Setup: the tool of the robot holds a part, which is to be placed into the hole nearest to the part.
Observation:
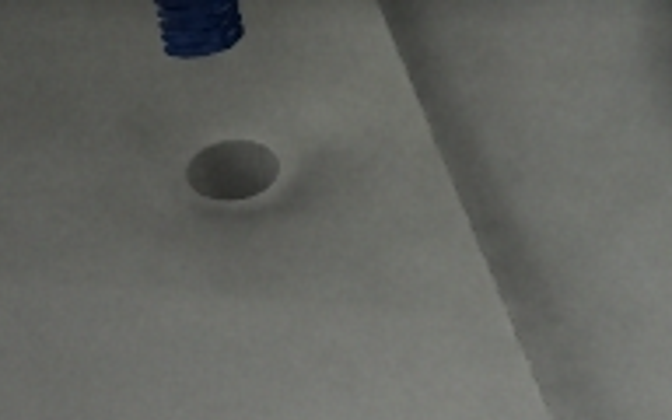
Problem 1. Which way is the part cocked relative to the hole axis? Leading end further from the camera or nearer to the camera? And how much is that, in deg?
18° nearer
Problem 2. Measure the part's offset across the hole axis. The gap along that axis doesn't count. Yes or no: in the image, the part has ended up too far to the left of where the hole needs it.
Yes
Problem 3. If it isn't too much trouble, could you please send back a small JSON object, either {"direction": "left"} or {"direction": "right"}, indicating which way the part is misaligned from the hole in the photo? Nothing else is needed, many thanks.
{"direction": "left"}
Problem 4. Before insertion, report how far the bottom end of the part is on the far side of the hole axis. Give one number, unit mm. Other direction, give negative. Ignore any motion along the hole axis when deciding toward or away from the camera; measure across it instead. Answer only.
-5
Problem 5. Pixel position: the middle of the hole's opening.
[233, 168]
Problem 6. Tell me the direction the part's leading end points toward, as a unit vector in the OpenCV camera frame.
[0.12, 0.85, 0.51]
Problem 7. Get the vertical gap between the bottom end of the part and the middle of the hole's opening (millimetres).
20
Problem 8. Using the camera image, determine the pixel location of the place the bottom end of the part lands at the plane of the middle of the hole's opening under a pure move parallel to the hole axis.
[228, 204]
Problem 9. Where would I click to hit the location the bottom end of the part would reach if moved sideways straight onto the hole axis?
[209, 6]
